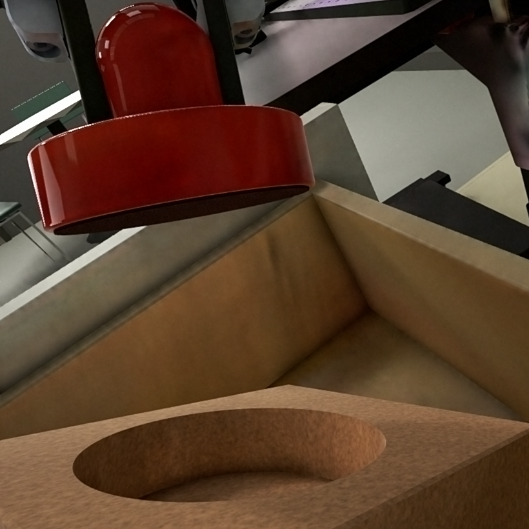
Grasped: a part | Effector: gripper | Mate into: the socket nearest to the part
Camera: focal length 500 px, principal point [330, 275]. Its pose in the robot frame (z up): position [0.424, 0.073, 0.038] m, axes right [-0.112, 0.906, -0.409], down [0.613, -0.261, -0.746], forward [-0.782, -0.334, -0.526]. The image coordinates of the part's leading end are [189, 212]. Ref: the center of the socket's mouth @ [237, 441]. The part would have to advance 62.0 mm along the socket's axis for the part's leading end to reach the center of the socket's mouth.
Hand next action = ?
Swing the part's rear end 11° to the right and 6° away from the viewer, pivoting on its leading end. Move the part 11.9 mm to the right and 17.6 mm toward the viewer. Then push it straight in.
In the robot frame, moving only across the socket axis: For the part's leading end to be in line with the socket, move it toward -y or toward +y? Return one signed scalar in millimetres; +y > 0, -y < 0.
19.2
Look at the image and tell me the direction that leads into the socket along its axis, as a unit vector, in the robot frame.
[0.64, -0.23, -0.73]
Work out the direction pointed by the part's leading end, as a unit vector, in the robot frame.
[0.49, -0.12, -0.86]
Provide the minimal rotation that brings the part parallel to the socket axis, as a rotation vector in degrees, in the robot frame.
[-6, -11, -2]
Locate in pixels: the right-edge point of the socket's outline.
[377, 428]
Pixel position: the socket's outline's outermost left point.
[77, 455]
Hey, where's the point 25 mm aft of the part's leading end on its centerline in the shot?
[170, 125]
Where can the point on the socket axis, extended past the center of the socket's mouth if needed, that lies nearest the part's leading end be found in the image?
[234, 201]
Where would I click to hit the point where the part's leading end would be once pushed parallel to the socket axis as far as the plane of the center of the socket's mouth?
[192, 427]
